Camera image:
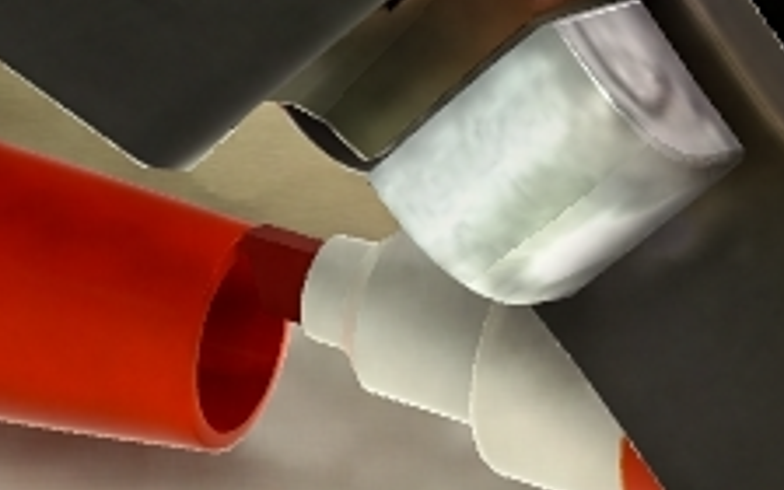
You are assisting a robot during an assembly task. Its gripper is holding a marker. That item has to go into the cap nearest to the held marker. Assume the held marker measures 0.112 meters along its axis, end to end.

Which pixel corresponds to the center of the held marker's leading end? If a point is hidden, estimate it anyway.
(249, 250)

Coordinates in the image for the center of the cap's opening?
(241, 340)

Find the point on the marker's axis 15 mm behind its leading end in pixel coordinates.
(458, 311)

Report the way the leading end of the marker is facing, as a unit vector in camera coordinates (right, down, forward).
[-0.88, -0.28, 0.40]

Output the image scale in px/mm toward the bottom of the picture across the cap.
15.6

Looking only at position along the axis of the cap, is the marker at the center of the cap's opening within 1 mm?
Yes

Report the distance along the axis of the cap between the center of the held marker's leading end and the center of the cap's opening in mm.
0.4 mm

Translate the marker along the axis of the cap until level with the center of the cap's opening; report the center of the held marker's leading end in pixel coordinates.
(244, 249)

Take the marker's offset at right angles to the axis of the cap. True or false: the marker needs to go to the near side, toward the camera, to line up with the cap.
False

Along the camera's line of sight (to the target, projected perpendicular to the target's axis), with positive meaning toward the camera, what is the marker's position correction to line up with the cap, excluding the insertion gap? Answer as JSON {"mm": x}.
{"mm": -2.7}
